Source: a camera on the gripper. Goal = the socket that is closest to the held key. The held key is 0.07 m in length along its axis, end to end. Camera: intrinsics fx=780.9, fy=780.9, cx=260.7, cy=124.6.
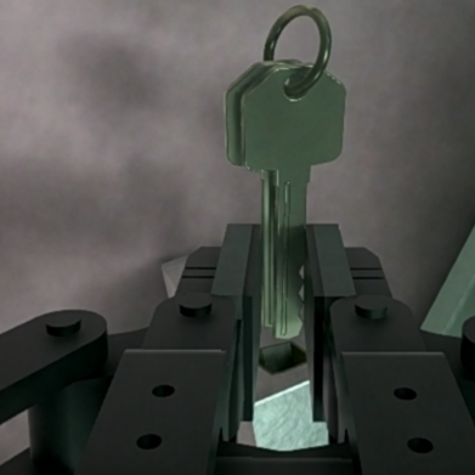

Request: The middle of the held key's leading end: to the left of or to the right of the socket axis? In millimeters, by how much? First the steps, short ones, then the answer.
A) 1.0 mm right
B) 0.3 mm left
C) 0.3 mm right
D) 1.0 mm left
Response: Leading end at (280, 332), socket at (280, 356)
Gap along the axis ≈ 8.2 mm
Pushed straight in, it lands at (285, 363)
Its miss has a component of 4.5 px right
Scale that way ≈ 4.59 px/mm
Offset = 4.5 / 4.59 = 1.0 mm
Answer: A
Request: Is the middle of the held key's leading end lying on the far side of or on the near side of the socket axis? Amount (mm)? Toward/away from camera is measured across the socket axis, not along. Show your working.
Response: Leading end at (280, 332), socket at (280, 356)
Gap along the axis ≈ 8.2 mm
Pushed straight in, it lands at (285, 363)
Its miss has a component of 7.3 px to the near side
Scale that way ≈ 2.97 px/mm
Offset = 7.3 / 2.97 = 2.5 mm
Answer: near side, 2.5 mm
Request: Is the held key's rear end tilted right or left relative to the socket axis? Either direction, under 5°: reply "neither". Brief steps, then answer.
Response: Leading end at (280, 332)
50 mm back along its center line: (283, 113)
If it were straight, that would be at (244, 115)
The difference has a component of 39.2 px right
At about 5.29 px/mm, that's 39.2 / 5.29 = 7.4 mm
Its rear end leans asin(7.4 / 50) = 9° that way, so its leading end points left
Answer: right
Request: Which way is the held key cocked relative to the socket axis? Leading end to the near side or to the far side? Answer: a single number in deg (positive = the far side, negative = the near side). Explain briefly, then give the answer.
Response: If it were straight, the held key would be seen about 54° from end-on
It's seen about 53° from end-on
Its rear end leans 54 - 53 = 1° to the near side, so its leading end points to the far side
Answer: 1
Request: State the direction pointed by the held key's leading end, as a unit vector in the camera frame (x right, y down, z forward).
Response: [0.00, 0.92, 0.38]
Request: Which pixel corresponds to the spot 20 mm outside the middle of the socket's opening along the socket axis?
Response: (266, 279)
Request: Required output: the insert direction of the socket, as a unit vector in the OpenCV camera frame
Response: [0.15, 0.92, 0.37]
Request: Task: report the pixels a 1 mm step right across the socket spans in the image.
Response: 4.6
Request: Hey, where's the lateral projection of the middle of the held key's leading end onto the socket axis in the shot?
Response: (274, 326)
